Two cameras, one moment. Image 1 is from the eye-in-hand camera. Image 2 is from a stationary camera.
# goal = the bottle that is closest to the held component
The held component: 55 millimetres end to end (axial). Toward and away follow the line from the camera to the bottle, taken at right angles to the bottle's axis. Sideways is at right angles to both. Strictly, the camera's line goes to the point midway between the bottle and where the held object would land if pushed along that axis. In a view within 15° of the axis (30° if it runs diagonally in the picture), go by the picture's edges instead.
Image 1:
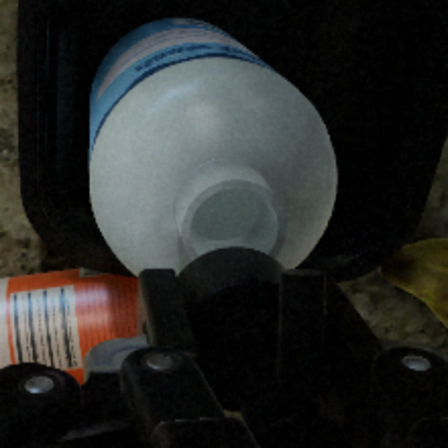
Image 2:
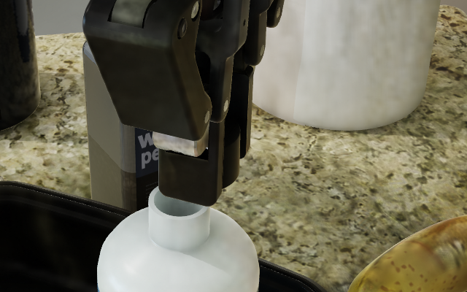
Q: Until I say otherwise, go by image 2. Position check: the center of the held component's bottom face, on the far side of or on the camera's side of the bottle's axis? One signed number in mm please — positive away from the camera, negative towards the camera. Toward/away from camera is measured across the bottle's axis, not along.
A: -6.5
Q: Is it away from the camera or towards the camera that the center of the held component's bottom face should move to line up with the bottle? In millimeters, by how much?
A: 6.5 mm away
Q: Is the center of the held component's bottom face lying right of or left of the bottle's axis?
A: right
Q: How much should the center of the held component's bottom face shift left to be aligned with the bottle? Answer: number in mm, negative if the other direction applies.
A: 8.5
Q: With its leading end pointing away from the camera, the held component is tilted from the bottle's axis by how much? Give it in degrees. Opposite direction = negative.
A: -1
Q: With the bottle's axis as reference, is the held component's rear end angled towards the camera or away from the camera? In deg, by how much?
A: 1 degree away
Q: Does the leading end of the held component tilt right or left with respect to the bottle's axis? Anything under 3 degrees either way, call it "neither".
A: neither
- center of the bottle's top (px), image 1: (234, 230)
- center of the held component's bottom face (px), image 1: (231, 307)
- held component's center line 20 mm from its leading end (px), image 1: (251, 352)
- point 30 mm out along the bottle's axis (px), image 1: (260, 284)
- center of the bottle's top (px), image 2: (179, 199)
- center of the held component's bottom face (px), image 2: (202, 170)
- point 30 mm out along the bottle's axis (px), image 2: (179, 136)
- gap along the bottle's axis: 19.1 mm
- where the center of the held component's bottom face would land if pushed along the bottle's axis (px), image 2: (201, 210)
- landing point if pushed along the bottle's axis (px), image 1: (218, 271)
